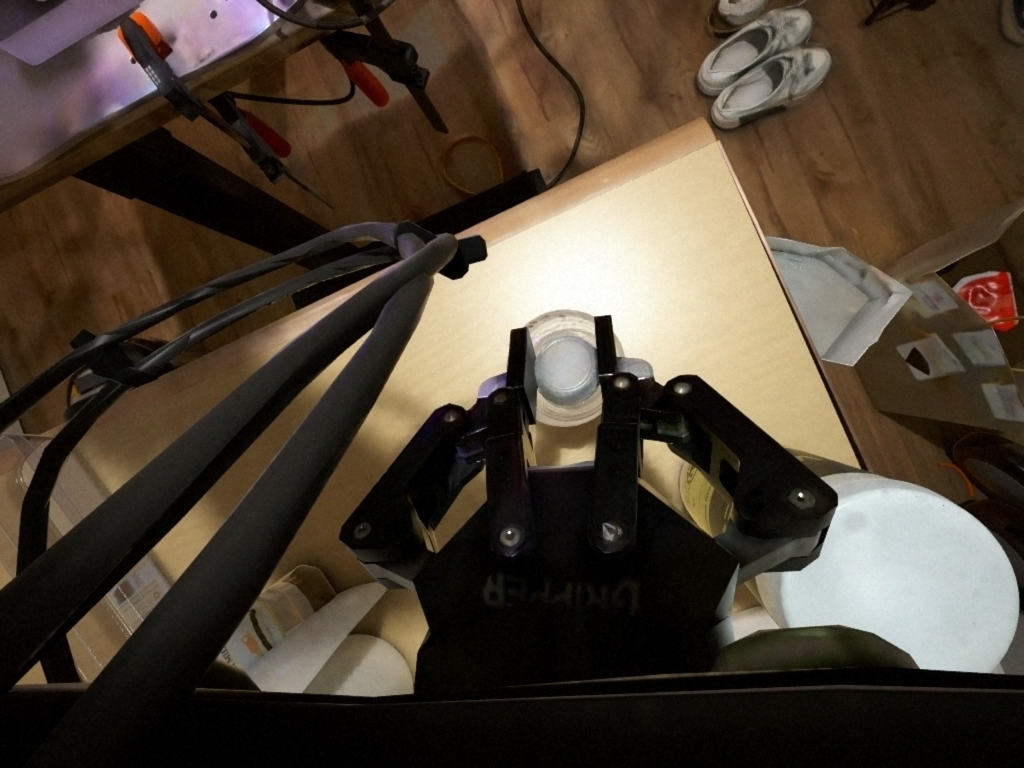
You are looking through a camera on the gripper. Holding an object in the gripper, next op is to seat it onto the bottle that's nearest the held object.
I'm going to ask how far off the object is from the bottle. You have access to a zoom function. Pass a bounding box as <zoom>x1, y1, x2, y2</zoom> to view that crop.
<zoom>500, 320, 640, 460</zoom>
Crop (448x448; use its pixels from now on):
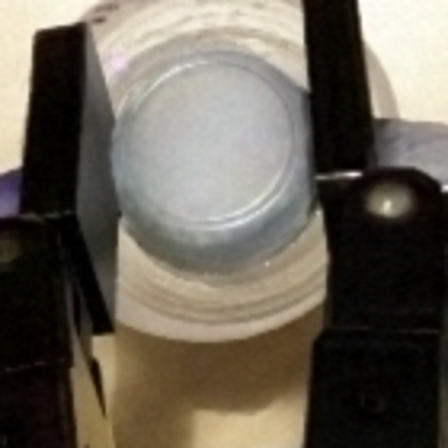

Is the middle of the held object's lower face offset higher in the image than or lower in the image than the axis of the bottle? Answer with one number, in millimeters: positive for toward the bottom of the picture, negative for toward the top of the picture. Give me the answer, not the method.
3.4

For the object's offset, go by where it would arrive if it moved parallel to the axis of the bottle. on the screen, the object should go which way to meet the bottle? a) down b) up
b

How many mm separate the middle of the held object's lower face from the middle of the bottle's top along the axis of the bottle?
Unclear when looking along the axis: about 0 to 17 mm. A look from the side would help.

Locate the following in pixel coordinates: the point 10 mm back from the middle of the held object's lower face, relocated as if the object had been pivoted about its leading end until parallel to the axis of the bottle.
(216, 166)

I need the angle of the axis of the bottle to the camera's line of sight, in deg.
3°

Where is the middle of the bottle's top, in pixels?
(189, 143)

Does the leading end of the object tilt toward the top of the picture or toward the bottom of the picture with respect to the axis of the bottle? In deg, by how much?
down, 15°

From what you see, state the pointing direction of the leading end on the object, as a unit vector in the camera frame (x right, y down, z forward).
[0.23, 0.25, 0.94]

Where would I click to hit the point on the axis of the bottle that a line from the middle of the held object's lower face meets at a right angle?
(187, 142)

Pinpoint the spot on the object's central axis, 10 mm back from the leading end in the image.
(209, 146)

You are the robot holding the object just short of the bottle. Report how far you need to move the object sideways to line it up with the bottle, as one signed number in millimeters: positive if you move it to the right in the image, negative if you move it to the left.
-4.3 mm

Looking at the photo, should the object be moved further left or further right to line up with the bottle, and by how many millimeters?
Further left, 4.3 mm

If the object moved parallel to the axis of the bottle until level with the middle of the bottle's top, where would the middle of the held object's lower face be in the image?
(221, 167)

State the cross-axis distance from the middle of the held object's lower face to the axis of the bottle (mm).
5.5 mm
